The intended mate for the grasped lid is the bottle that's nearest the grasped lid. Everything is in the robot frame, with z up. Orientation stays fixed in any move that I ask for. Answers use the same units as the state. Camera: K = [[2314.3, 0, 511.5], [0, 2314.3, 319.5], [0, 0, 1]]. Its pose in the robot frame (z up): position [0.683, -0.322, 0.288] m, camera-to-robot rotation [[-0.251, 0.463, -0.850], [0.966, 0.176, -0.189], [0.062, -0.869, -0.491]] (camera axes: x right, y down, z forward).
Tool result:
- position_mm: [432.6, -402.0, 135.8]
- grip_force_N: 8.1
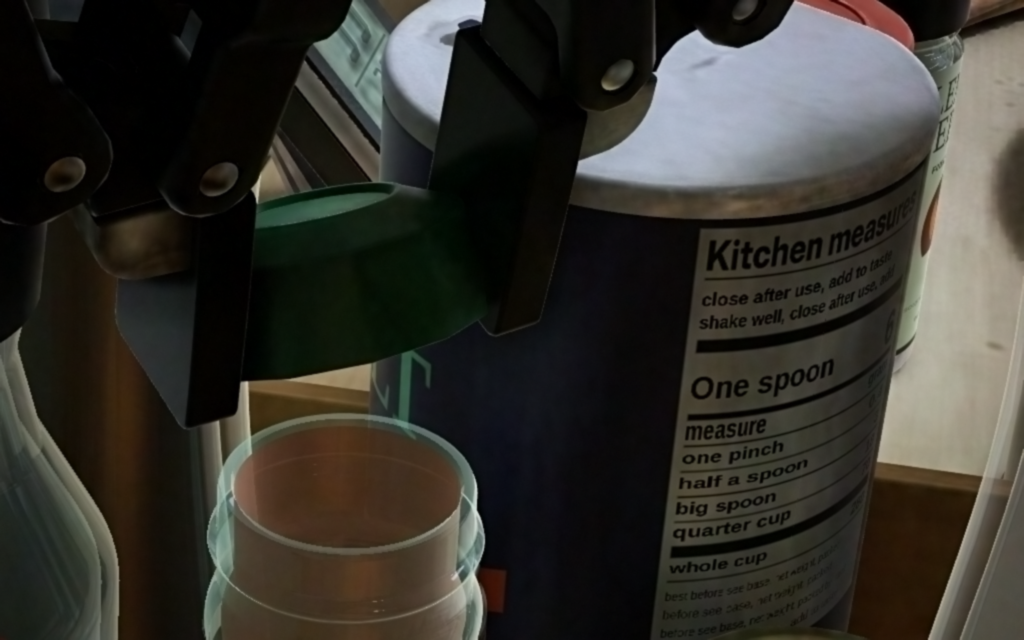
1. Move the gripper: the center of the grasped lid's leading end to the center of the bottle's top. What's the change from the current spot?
[1.3, 2.7, -21.2]
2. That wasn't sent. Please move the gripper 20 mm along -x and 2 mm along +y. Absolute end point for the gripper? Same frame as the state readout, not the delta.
[412.6, -400.0, 135.8]
